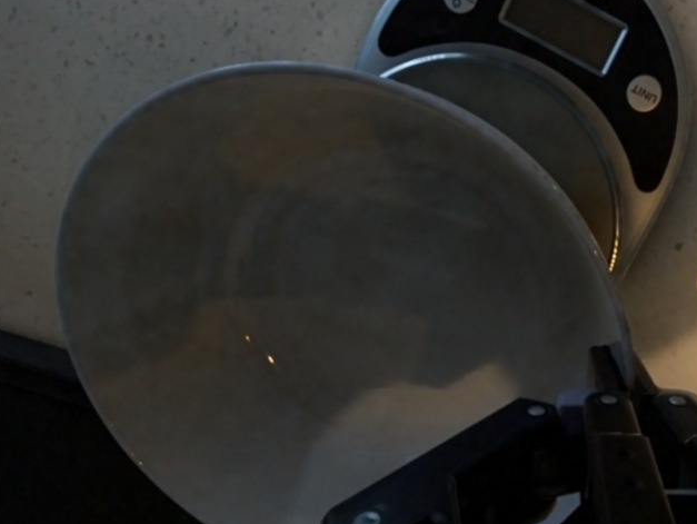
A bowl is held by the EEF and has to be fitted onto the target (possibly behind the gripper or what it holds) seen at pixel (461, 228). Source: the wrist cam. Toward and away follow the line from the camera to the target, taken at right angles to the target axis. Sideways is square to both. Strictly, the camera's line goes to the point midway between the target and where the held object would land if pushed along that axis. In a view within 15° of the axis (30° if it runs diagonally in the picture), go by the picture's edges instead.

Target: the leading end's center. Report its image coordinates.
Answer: (409, 302)

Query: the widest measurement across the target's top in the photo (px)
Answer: 327 px

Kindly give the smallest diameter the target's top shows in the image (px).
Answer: 313 px

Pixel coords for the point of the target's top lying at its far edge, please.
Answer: (333, 303)

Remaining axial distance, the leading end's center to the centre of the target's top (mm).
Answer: Hard to tell from nearly end-on: roughly 11 to 35 mm. A look from the side would settle it.

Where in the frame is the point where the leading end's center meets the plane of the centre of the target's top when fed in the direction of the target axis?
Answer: (420, 293)

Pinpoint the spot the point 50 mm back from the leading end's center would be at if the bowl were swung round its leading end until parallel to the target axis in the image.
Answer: (365, 334)

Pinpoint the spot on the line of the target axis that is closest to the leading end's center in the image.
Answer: (452, 231)

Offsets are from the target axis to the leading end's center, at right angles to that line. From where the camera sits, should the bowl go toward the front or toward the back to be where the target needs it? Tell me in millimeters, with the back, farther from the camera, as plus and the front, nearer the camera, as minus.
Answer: -32.0 mm

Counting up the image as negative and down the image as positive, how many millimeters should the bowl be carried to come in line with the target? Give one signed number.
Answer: -16.3 mm

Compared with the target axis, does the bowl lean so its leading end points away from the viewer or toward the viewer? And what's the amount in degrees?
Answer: toward, 7°

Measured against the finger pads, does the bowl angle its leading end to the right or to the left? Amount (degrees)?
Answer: right, 6°

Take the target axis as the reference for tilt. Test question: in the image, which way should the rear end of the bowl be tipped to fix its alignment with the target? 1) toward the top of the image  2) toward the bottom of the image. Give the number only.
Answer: 1
